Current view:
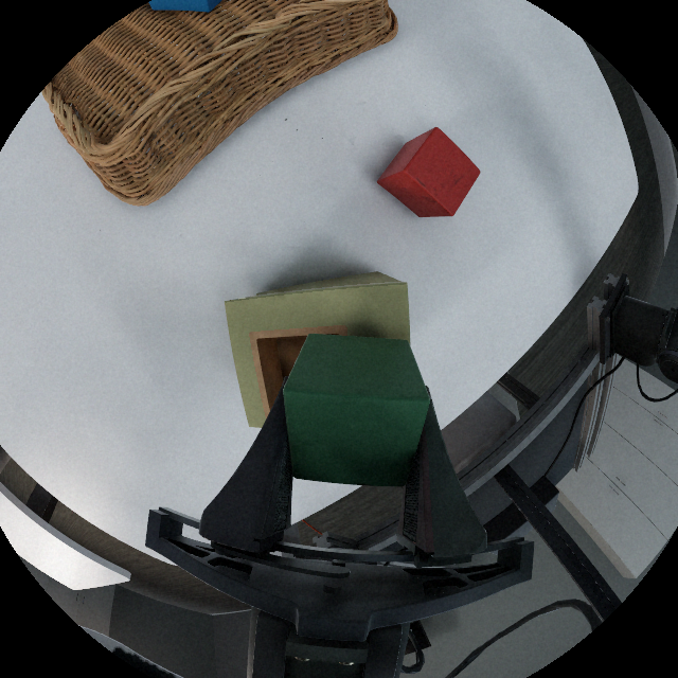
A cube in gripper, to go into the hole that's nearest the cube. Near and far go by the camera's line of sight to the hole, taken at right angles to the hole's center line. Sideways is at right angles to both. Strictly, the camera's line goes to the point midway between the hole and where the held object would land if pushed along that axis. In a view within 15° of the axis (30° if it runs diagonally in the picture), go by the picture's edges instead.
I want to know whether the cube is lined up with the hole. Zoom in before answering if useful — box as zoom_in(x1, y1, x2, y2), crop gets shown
zoom_in(190, 260, 490, 560)
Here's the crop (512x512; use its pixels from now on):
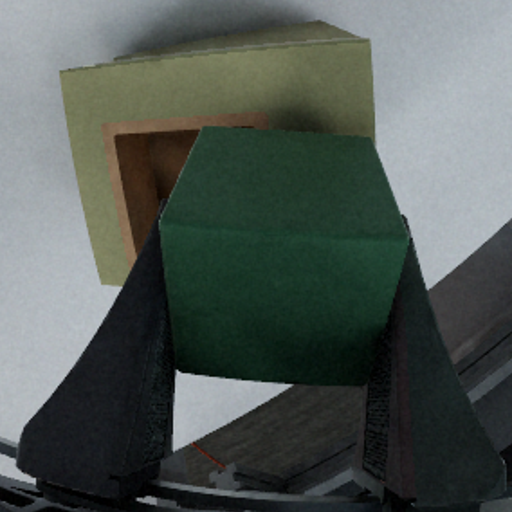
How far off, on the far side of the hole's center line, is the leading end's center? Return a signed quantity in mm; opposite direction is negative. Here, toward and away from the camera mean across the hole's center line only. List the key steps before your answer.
Leading end at (282, 203), hole at (190, 201)
Gap along the axis ≈ 11.0 mm
Pushed straight in, it lands at (285, 191)
Its miss has a component of 54.5 px to the near side
Scale that way ≈ 2.69 px/mm
Offset = 54.5 / 2.69 = 20.3 mm
So: -20.3
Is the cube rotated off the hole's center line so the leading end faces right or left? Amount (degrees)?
left, 8°
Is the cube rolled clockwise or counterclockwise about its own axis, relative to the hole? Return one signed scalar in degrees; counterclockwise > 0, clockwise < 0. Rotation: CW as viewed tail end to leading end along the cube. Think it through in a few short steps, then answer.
Across its leading end, its midline runs from (203, 197) to (361, 208)
Matched to the hole, that would run from (204, 207) to (362, 197)
So it's rolled about 9° clockwise
So: -9
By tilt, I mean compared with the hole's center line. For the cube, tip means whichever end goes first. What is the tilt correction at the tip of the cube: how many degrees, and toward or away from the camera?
7° away from the camera
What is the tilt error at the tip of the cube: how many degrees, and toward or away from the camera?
7° toward the camera
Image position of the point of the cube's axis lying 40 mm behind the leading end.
(275, 291)
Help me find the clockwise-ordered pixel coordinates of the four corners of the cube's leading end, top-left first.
(201, 123), (373, 135), (350, 269), (204, 258)
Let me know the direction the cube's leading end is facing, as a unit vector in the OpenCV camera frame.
[0.09, -0.39, 0.91]
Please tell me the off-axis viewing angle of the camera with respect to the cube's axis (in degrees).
32°
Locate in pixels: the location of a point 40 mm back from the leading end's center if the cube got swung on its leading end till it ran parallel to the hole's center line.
(264, 267)
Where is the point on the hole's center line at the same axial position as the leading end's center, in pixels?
(180, 213)
